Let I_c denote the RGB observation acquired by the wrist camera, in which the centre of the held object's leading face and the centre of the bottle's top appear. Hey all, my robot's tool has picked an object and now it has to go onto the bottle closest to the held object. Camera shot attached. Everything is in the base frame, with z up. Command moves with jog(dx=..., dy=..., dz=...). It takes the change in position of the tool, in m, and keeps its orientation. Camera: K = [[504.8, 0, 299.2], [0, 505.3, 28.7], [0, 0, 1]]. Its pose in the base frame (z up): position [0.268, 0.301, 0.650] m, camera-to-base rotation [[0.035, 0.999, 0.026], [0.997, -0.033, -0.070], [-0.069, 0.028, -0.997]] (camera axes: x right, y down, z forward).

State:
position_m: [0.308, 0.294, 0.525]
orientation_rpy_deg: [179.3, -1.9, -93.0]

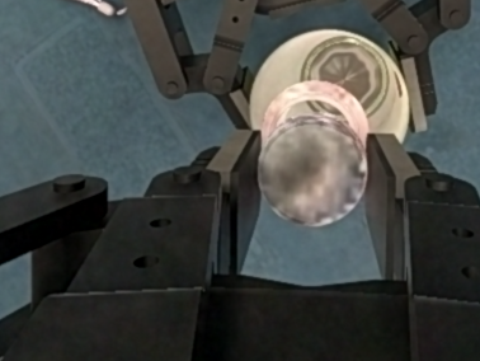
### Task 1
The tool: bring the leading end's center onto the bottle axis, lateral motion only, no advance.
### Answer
jog(dx=-0.005, dy=0.000, dz=0.000)
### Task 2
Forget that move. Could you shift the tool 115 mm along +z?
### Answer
jog(dx=0.000, dy=0.000, dz=0.115)
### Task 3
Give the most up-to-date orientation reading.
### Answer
[179.3, -1.9, -93.0]
